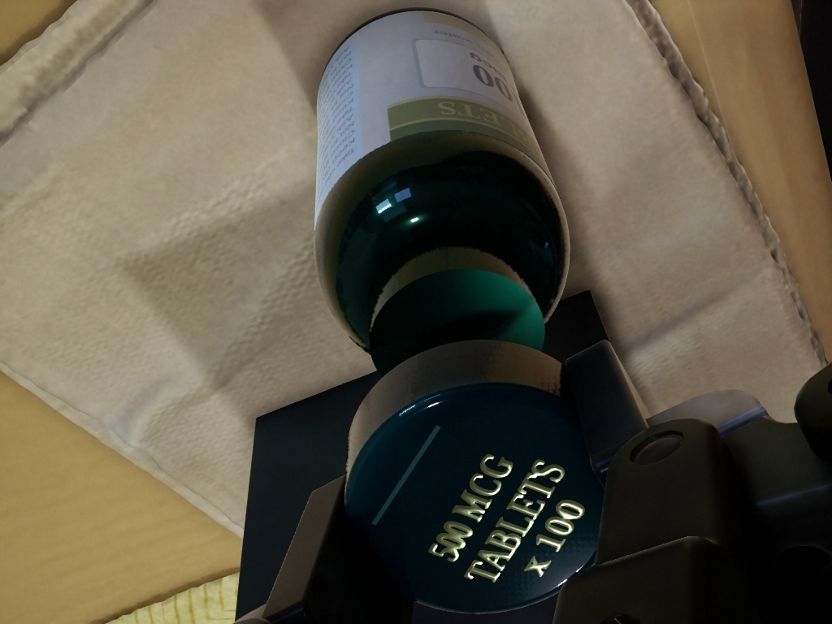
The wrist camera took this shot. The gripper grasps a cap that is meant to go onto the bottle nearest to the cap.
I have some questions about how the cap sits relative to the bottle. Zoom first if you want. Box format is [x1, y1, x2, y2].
[230, 164, 690, 624]
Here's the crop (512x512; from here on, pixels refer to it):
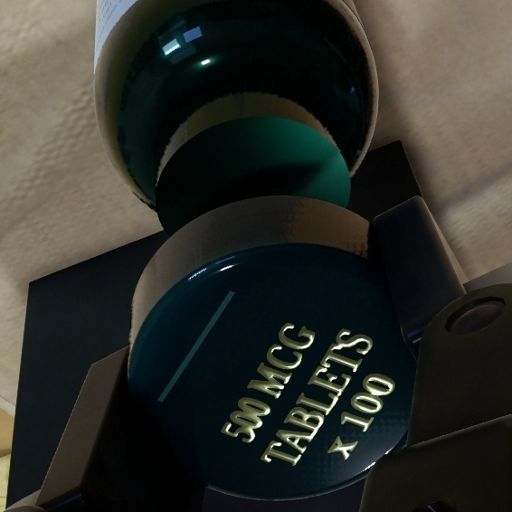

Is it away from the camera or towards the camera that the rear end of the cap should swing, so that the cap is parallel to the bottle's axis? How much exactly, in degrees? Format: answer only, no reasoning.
13° away

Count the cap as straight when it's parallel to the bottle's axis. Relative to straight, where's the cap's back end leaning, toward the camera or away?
It's leaning toward the camera.

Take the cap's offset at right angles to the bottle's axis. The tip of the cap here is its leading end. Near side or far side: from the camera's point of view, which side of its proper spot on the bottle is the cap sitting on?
Far side

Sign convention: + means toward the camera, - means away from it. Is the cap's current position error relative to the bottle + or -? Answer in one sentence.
The error is -.

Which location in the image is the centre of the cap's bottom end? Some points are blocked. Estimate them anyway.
(273, 322)

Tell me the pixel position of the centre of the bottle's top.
(253, 197)

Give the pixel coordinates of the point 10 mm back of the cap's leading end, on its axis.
(281, 365)

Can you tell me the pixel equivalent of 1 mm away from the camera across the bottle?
4.9

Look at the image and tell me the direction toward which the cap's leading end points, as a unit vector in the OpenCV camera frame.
[-0.03, -0.41, 0.91]

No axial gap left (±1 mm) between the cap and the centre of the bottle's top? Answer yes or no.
No

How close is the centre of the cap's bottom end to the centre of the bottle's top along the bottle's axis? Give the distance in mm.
23 mm

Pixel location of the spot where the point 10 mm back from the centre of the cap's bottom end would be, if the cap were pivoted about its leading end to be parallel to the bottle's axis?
(283, 378)

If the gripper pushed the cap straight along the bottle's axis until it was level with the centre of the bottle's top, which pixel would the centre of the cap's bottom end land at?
(255, 214)

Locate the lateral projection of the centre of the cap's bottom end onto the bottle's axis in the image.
(271, 304)
